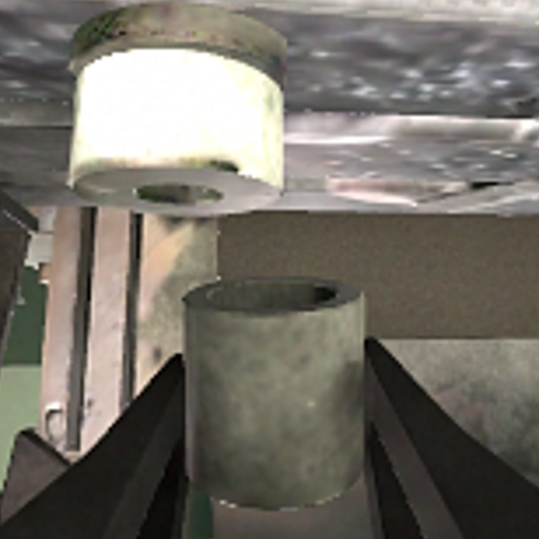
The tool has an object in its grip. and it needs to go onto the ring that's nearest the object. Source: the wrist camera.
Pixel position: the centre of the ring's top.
(178, 195)
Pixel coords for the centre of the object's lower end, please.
(273, 292)
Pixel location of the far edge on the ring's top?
(185, 216)
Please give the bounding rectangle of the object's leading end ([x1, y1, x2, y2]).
[182, 275, 364, 314]
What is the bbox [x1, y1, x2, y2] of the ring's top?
[67, 165, 282, 216]
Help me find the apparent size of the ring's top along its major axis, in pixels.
215 px
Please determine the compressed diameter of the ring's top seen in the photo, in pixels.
50 px
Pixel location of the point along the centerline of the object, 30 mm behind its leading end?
(275, 445)
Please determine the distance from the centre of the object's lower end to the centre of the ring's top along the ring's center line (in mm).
18.7 mm
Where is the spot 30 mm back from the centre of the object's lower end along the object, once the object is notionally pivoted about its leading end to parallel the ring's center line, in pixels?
(274, 462)
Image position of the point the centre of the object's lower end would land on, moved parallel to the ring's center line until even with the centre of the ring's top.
(273, 195)
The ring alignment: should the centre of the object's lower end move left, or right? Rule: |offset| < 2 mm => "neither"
left
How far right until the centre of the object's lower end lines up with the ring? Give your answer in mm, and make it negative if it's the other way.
-18.4
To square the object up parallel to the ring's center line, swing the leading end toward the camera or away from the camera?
away
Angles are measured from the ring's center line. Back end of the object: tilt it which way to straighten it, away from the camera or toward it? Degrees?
Toward the camera, 16.0°
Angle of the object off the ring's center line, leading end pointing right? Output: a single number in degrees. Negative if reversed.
-2.0
